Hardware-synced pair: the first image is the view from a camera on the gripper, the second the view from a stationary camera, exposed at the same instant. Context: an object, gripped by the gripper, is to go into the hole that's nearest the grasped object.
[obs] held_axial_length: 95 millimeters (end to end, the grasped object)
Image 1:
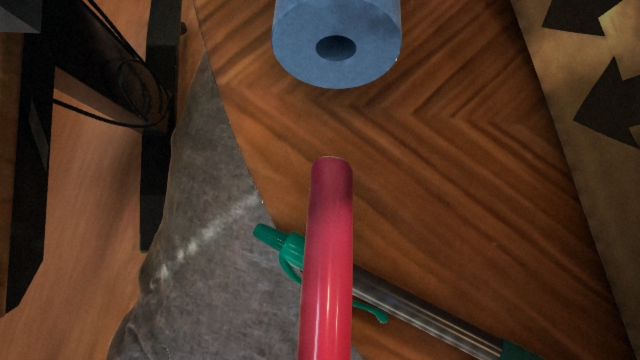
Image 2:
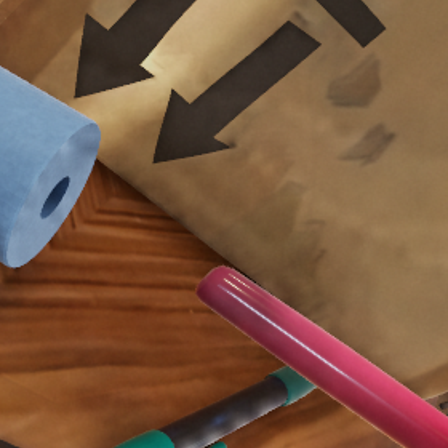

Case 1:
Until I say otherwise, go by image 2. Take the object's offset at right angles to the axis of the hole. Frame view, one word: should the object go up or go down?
down
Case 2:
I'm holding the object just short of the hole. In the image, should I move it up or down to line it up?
down
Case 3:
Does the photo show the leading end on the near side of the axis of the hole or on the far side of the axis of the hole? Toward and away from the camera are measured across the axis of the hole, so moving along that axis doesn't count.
near side
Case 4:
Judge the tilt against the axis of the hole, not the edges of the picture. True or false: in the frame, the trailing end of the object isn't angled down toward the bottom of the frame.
False
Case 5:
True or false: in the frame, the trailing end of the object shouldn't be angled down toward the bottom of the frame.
True
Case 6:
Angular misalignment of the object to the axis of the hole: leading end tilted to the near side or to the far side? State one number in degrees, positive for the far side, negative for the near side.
-2.7
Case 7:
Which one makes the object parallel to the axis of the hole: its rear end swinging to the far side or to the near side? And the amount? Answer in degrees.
near side, 2.7 degrees
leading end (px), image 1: [332, 158]
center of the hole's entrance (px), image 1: [335, 48]
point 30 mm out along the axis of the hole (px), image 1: [331, 145]
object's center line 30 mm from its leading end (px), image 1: [325, 293]
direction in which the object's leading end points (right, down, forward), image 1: [0.05, -0.94, 0.34]
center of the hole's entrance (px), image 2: [55, 197]
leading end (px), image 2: [202, 277]
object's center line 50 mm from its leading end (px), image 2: [420, 431]
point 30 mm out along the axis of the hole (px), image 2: [177, 273]
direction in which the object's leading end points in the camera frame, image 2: [-0.80, -0.59, 0.12]
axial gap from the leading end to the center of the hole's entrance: 34.7 mm
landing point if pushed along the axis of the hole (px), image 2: [58, 189]
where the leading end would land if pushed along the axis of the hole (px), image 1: [336, 42]
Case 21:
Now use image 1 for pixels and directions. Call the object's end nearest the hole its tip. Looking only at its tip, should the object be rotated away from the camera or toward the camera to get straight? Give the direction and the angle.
Away from the camera, 4.7°
